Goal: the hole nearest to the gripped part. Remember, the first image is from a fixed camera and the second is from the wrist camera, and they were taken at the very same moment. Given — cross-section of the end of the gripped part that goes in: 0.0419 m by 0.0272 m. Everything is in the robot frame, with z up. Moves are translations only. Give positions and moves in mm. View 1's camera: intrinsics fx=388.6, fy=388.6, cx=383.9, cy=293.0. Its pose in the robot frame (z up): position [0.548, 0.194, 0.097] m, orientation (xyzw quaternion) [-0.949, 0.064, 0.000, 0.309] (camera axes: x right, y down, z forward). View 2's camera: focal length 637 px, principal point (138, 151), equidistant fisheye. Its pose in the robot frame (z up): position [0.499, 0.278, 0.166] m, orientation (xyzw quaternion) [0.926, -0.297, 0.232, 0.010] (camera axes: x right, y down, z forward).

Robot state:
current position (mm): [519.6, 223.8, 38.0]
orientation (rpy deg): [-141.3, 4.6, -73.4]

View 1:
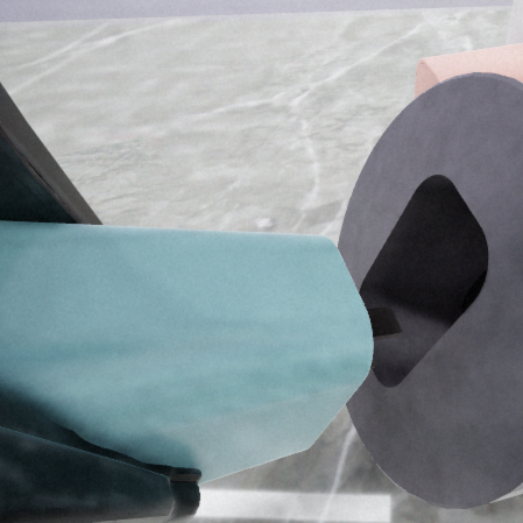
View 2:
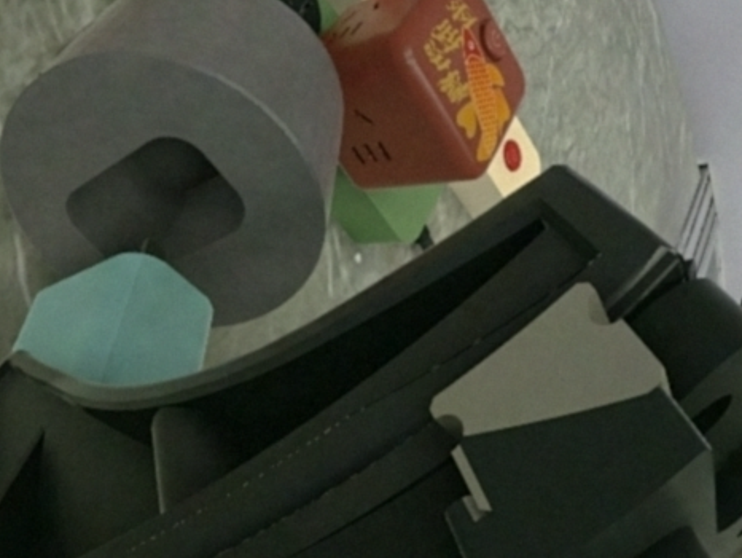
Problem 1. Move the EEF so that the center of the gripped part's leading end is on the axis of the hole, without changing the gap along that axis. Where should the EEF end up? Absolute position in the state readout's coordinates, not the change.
[522.8, 231.0, 45.9]
